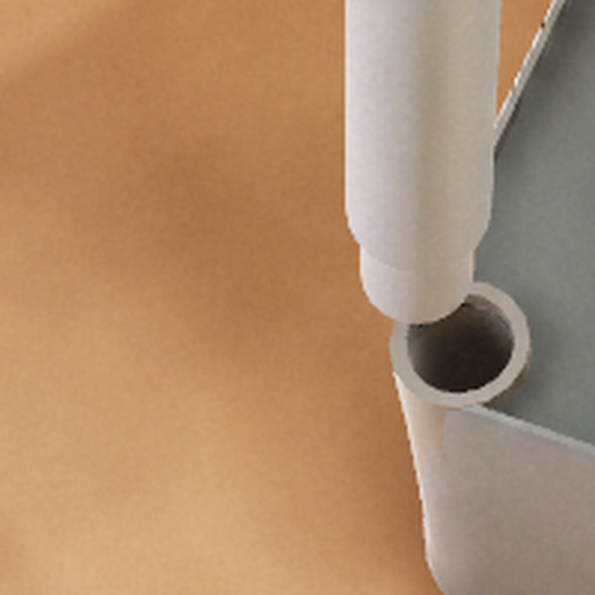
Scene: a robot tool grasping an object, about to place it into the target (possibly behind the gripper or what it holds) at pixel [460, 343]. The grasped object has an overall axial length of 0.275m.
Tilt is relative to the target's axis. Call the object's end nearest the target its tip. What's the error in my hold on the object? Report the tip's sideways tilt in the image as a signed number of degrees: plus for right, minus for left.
-6°

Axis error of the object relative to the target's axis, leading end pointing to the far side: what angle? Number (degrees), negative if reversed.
4

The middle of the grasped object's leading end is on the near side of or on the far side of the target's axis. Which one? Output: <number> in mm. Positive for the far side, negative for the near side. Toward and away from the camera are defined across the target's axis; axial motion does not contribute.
-8.7

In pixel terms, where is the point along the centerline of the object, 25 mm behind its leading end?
(419, 179)

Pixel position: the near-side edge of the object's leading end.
(428, 323)

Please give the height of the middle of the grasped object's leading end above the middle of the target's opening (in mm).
37.0

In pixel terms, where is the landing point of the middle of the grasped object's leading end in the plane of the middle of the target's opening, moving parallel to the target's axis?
(450, 413)
